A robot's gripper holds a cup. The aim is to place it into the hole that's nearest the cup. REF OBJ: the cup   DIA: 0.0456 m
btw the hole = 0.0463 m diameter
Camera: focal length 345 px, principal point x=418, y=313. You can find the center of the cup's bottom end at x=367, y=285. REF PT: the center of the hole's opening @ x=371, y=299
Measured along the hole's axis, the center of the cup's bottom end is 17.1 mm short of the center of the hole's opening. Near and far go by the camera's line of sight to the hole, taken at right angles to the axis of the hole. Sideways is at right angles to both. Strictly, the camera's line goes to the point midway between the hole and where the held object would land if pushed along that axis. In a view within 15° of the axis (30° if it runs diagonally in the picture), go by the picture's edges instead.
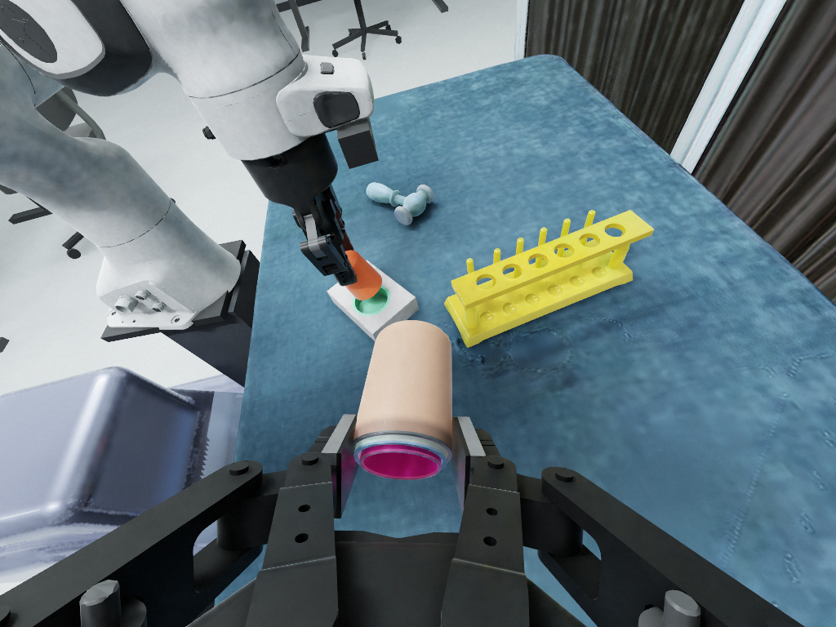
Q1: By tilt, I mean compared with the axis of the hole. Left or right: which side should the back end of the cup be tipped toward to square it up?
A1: Right
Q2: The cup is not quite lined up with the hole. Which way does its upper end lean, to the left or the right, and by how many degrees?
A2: To the left, 14°
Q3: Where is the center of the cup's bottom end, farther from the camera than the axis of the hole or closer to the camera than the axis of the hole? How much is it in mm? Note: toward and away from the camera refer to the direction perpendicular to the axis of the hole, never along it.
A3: Farther, 10.1 mm
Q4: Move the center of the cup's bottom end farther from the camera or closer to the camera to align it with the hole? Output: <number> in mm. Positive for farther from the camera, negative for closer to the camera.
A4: -10.1
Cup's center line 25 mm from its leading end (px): x=357, y=275
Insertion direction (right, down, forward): [0.17, 0.56, 0.81]
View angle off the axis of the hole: 41 degrees
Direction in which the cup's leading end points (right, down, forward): [0.41, 0.48, 0.77]
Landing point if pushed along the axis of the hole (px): x=371, y=293
